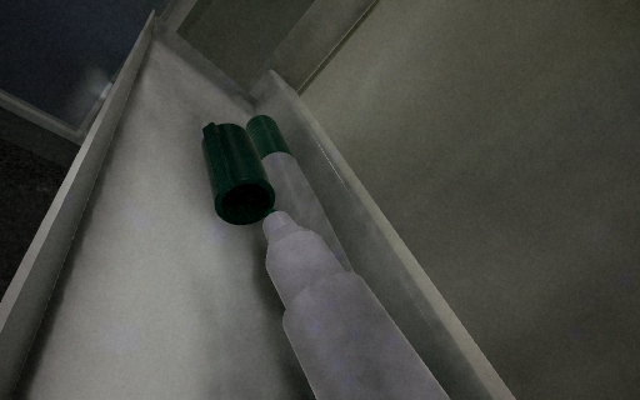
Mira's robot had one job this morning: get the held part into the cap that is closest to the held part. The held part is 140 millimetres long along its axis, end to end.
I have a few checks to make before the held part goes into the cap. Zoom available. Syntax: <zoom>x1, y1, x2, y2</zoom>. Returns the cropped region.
<zoom>160, 70, 410, 320</zoom>
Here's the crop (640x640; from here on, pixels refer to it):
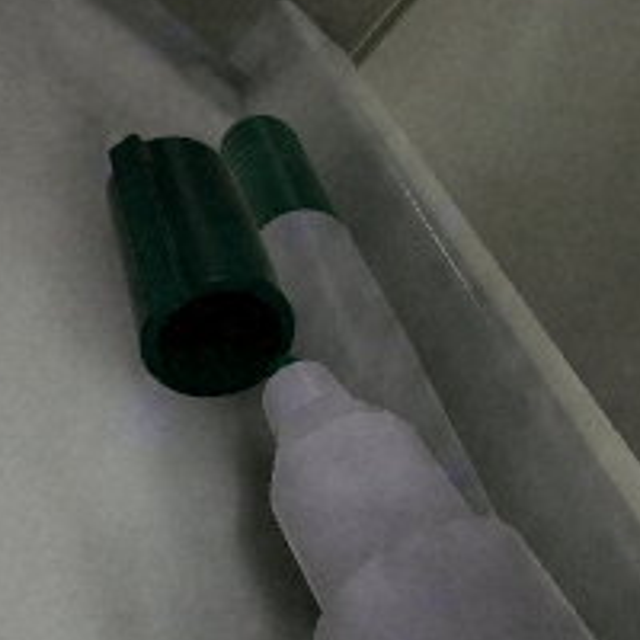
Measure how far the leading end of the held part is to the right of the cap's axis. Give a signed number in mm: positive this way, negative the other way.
+5.0
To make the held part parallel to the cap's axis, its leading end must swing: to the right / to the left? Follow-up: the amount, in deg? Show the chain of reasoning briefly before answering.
Leading end at (281, 364)
20 mm back along its center line: (366, 506)
If it were straight, that would be at (343, 519)
The difference has a component of 25.4 px to the right
At about 12.25 px/mm, that's 25.4 / 12.25 = 2.1 mm
Its tail end leans asin(2.1 / 20) = 6° that way, so its leading end points to the left
Final answer: 6° right
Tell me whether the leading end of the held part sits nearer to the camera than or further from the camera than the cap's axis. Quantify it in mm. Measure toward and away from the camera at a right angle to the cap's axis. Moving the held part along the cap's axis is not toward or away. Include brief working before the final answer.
Leading end at (281, 364), cap at (221, 341)
Gap along the axis ≈ 13.0 mm
Pushed straight in, it lands at (251, 287)
Its miss has a component of 41.3 px nearer to the camera
Scale that way ≈ 7.05 px/mm
Offset = 41.3 / 7.05 = 5.9 mm
Final answer: 5.9 mm nearer
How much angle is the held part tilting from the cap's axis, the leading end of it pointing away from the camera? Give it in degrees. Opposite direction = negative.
+1
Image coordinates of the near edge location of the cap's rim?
(203, 294)
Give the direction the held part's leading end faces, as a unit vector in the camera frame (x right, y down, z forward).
[-0.45, -0.56, 0.70]
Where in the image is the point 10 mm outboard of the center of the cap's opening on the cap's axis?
(241, 401)
